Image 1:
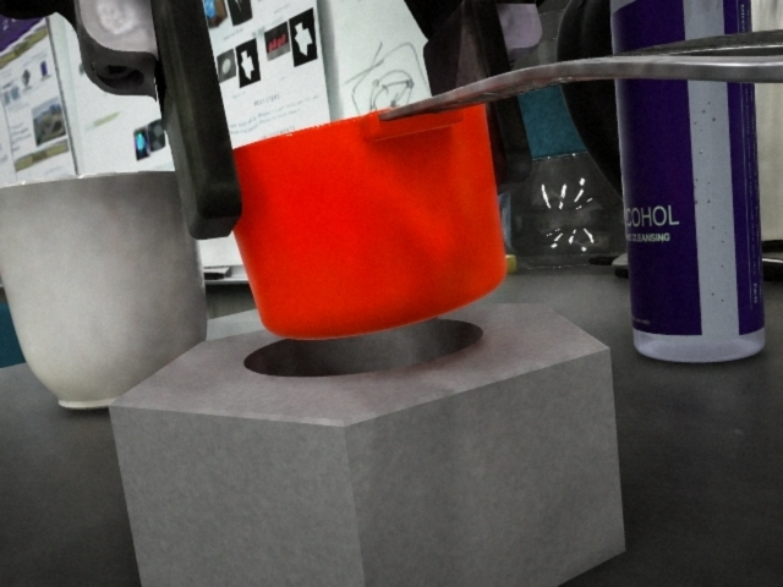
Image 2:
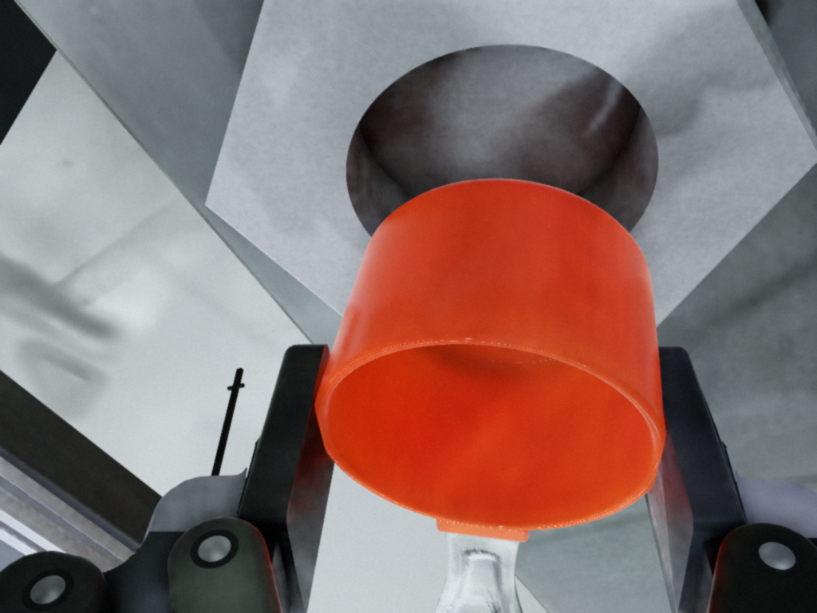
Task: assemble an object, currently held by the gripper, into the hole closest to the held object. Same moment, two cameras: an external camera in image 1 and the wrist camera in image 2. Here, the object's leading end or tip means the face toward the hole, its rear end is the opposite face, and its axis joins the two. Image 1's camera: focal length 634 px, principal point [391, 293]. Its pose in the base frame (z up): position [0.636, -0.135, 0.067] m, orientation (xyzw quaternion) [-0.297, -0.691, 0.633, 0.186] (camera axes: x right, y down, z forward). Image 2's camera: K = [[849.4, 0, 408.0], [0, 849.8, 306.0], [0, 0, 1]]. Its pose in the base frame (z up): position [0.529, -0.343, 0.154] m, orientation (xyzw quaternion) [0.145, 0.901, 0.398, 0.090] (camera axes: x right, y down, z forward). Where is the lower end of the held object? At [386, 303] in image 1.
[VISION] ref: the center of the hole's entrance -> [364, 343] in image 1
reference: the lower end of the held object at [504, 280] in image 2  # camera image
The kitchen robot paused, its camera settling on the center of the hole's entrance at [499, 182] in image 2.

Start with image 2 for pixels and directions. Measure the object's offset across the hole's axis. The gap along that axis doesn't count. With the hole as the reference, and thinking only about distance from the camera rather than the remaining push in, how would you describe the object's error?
Further from the camera than the target

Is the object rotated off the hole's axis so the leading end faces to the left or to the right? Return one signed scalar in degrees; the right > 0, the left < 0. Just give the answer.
7

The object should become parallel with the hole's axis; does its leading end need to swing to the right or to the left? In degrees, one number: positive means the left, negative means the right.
7

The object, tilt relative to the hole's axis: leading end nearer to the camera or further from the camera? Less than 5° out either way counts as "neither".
neither
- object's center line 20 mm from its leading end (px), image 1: [365, 207]
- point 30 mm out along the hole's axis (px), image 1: [347, 211]
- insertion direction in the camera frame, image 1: [0.12, 0.98, 0.13]
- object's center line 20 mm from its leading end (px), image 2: [493, 369]
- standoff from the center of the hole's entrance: 10 mm
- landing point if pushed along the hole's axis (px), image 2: [502, 240]
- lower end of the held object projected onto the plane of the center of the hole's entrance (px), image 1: [392, 351]
